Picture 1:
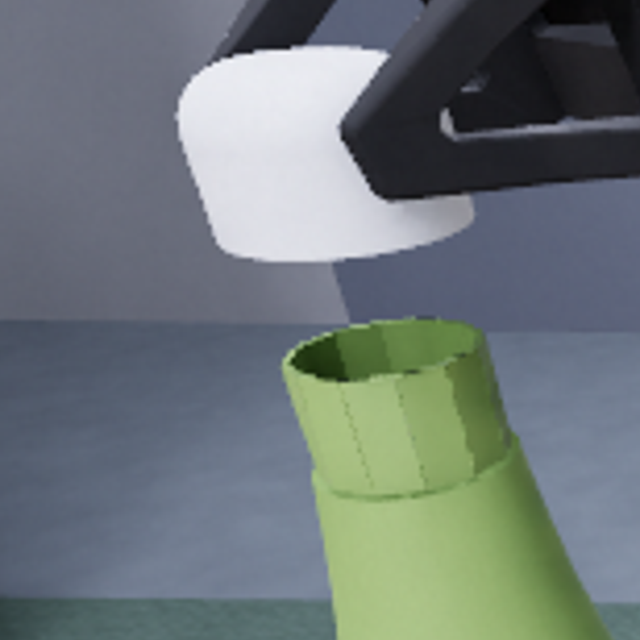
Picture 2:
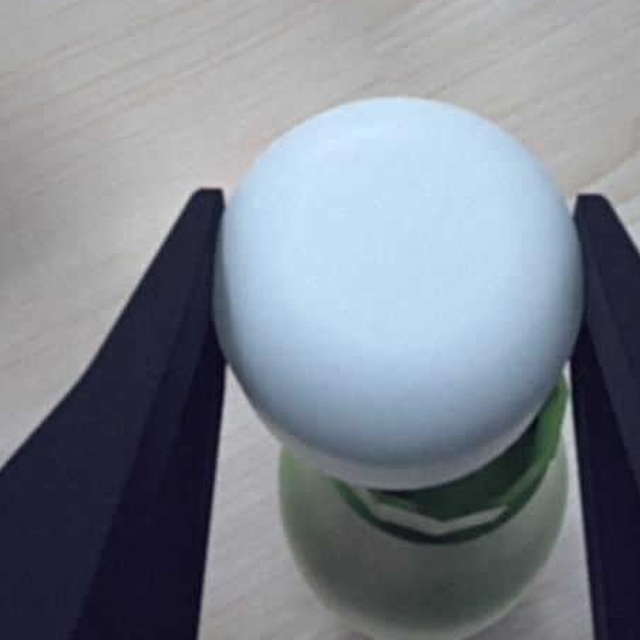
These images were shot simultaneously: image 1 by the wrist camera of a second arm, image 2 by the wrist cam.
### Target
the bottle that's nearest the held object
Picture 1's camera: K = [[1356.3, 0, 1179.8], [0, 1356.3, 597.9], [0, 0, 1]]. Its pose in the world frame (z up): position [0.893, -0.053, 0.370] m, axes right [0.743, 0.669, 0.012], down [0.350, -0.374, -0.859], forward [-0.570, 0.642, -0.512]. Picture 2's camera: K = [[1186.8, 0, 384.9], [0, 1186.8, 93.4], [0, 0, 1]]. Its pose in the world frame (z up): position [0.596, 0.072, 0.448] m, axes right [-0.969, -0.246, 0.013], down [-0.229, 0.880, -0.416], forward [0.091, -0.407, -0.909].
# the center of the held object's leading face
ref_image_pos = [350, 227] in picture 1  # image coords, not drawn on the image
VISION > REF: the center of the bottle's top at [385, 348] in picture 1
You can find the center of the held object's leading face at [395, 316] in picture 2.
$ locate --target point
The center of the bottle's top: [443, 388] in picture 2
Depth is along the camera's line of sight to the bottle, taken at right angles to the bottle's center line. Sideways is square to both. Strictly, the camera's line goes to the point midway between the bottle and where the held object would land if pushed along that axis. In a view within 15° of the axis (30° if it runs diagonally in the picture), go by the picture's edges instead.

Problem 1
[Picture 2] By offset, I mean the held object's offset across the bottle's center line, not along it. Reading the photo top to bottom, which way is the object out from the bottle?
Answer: Toward the top
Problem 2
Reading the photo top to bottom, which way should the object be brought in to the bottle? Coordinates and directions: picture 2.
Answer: Toward the bottom
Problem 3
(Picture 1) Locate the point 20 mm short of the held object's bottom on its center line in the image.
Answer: [318, 118]
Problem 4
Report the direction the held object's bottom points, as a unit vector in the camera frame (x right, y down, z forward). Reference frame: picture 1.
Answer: [-0.01, 0.86, 0.51]
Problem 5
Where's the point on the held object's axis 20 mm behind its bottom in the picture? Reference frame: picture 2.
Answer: [399, 273]
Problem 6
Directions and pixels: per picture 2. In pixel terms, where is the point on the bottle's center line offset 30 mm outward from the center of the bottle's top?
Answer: [456, 343]
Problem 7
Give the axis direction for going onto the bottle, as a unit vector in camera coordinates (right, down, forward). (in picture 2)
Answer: [-0.01, 0.42, 0.91]
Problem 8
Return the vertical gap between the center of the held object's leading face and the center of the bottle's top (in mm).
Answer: 27.1
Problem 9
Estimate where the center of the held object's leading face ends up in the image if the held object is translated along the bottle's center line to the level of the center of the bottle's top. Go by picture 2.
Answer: [391, 360]
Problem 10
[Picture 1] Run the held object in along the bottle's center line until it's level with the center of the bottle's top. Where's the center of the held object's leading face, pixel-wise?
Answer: [391, 361]
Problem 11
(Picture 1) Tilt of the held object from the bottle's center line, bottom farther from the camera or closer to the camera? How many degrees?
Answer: 0.0 degrees
